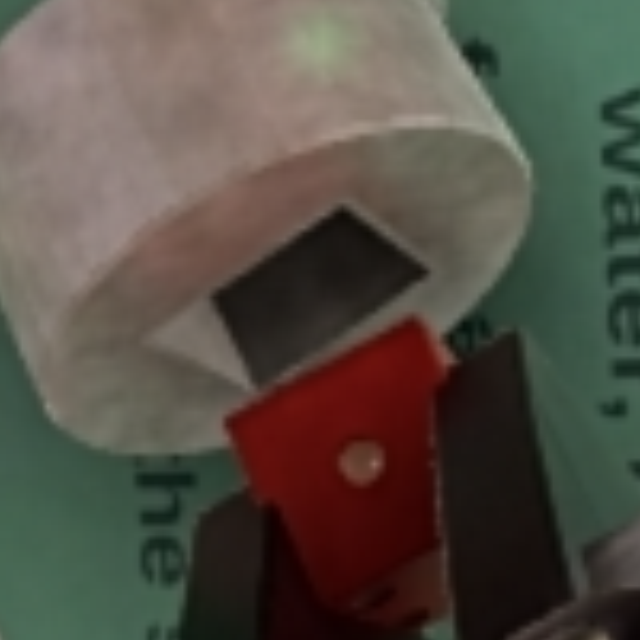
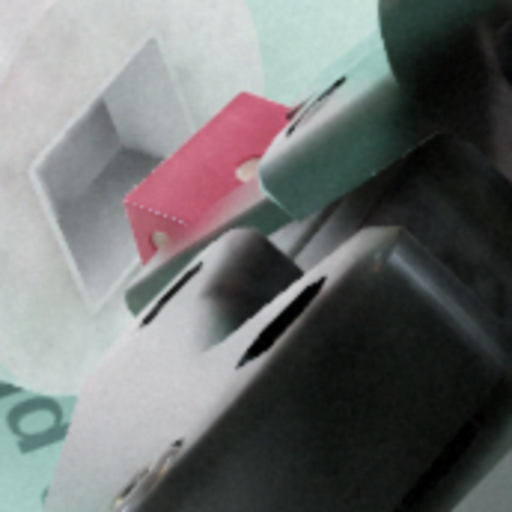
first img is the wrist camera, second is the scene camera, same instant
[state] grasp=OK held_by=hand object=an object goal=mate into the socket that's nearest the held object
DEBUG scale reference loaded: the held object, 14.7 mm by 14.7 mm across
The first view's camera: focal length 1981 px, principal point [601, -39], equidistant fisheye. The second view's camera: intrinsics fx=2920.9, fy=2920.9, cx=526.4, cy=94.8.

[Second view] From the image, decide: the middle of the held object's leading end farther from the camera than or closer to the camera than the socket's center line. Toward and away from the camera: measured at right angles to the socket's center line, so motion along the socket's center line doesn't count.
farther
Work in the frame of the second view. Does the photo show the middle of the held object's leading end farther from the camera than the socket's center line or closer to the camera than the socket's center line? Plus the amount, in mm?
farther, 1.6 mm
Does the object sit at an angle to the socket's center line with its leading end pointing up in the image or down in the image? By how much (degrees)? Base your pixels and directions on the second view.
up, 2.1°
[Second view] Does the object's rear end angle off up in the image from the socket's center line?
no
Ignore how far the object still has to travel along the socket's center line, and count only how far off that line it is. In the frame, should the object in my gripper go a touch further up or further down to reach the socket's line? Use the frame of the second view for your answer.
up
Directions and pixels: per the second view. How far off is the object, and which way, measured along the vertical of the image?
1.3 mm toward the bottom
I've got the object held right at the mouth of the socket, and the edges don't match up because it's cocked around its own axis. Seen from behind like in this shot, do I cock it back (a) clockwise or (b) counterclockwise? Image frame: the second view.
b
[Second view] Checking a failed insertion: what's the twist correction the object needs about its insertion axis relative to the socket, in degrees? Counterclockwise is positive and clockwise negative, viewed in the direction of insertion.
5.9°
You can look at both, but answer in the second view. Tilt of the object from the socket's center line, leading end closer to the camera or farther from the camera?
farther
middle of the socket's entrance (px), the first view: [296, 304]
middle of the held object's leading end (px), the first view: [352, 397]
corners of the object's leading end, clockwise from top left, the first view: [218, 416], [414, 309], [476, 378], [297, 475]
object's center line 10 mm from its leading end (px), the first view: [412, 522]
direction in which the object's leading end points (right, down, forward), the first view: [-0.44, -0.73, 0.53]
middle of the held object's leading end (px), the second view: [201, 214]
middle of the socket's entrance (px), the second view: [124, 171]
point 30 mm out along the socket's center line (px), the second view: [439, 272]
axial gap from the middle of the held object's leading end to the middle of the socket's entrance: 7.2 mm
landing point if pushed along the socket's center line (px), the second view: [129, 190]
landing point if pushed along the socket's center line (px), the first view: [307, 313]
